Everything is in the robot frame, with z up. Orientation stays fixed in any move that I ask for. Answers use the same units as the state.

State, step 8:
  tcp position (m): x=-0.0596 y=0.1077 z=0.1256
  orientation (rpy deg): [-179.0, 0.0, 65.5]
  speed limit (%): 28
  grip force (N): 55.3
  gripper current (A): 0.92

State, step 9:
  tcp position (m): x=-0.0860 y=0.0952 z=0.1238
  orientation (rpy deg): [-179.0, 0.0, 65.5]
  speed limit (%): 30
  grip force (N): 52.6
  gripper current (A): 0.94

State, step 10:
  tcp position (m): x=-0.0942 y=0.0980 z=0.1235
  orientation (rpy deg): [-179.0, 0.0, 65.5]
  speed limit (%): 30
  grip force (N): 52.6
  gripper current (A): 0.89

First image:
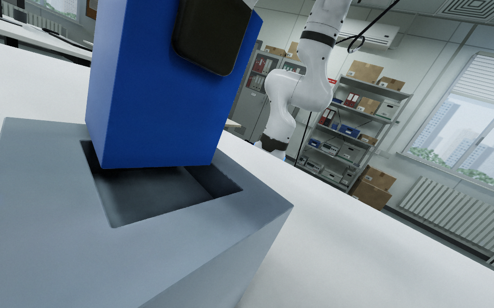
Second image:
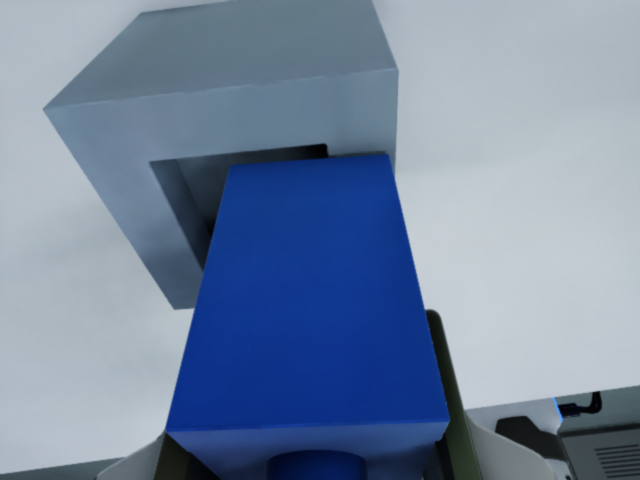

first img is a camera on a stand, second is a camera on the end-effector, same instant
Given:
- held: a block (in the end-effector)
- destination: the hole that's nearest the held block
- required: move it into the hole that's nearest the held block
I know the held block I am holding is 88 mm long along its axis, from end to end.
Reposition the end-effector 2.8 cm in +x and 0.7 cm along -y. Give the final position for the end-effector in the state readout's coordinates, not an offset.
x=-0.0662 y=0.0910 z=0.1235

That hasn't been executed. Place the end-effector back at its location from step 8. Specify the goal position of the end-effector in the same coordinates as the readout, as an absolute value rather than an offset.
x=-0.0596 y=0.1077 z=0.1256

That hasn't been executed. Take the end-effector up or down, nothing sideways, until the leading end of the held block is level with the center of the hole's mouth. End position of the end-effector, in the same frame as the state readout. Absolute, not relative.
x=-0.0942 y=0.0980 z=0.1216
